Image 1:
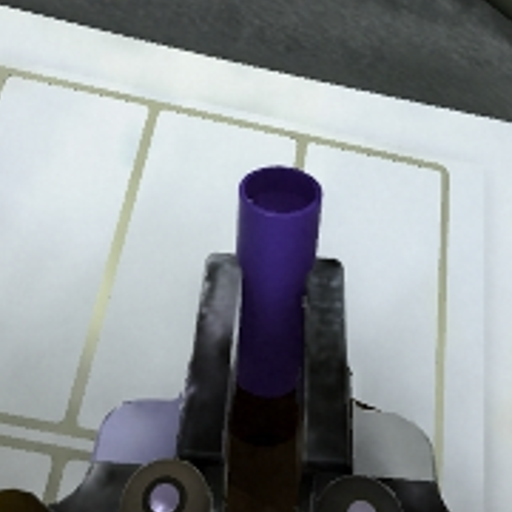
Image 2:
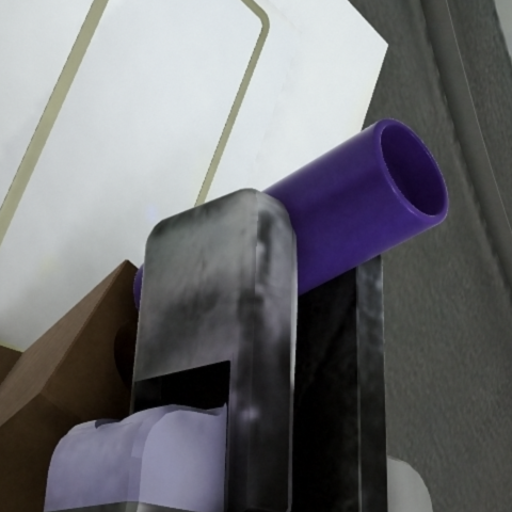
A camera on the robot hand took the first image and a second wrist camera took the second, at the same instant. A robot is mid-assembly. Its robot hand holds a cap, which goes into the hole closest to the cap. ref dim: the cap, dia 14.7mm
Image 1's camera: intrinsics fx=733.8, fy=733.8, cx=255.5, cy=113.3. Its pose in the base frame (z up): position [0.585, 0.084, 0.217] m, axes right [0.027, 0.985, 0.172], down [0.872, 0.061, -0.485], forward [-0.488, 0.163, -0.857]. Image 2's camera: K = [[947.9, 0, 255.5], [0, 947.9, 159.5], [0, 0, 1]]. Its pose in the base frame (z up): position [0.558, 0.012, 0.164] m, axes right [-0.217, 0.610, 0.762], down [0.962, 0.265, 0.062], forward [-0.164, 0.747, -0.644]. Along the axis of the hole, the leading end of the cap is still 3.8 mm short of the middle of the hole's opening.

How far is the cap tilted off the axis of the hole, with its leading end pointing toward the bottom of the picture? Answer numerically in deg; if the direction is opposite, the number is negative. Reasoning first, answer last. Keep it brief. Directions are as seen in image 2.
Leading end at (171, 303)
30 mm back along its center line: (325, 217)
If it were straight, that would be at (310, 187)
The difference has a component of 32.6 px toward the bottom of the picture
At about 7.76 px/mm, that's 32.6 / 7.76 = 4.2 mm
Its tail end leans asin(4.2 / 30) = 8° that way, so its leading end points toward the top of the picture
Answer: -8
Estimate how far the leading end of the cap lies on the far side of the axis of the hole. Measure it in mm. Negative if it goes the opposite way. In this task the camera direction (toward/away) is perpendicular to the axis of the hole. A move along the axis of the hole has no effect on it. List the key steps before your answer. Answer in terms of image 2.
Image 2: leading end at (171, 303), hole at (160, 365)
Image 1: leading end at (267, 367), hole at (264, 412)
Let g be the gap along the axis, d the offset away from image 2's camera, and s the offset downward in image 2
s ≈ -5.8 mm
In image 2 it looks 6.6 mm out along the axis: 0.74 g + 0.67 d + 0.02 s = 6.6
In image 1 it looks 0.7 mm across the axis (right is positive): 0.77 d + 0.64 s = 0.7
Solving: g = 3.9 mm, d = 5.7 mm
Answer: 5.7
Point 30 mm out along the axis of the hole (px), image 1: (263, 282)
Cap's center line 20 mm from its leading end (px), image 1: (273, 293)
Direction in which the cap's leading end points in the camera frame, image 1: [-0.04, 0.86, 0.51]
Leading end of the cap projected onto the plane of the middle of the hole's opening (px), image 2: (156, 316)
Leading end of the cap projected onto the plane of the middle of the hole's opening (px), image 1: (267, 381)
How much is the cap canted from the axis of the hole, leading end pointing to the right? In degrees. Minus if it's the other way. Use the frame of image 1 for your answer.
-3
